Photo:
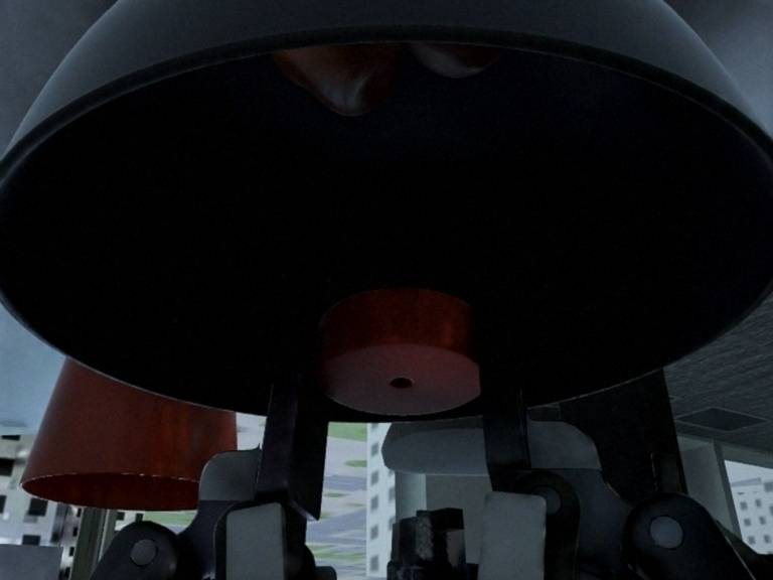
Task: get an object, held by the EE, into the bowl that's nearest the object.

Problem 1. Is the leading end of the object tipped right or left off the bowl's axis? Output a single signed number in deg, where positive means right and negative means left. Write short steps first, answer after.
Leading end at [401, 330]
10 mm back along its center line: [401, 370]
If it were straight, that would be at [402, 372]
The difference has a component of 0.9 px left
At about 4.54 px/mm, that's 0.9 / 4.54 = 0.2 mm
Its rear end leans asin(0.2 / 10) = 1° that way, so its leading end points right
Answer: +1

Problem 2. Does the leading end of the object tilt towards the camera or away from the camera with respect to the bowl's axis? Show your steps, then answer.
Leading end at [401, 330]
10 mm back along its center line: [401, 370]
If it were straight, that would be at [402, 372]
The difference has a component of 1.6 px towards the camera
At about 1.57 px/mm, that's 1.6 / 1.57 = 1.0 mm
Its rear end leans asin(1.0 / 10) = 6° that way, so its leading end points away from the camera
Answer: away

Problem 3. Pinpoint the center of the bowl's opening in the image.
[391, 315]

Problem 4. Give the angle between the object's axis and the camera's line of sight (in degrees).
61

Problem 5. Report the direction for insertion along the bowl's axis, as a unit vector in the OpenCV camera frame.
[-0.01, -0.89, 0.45]

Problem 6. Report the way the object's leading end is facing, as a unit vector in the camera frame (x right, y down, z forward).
[0.02, -0.84, 0.54]

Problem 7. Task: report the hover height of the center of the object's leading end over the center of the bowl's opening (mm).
4.0

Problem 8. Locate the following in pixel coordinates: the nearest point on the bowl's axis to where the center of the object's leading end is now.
[391, 331]

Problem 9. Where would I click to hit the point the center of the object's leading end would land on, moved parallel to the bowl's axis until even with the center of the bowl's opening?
[401, 314]
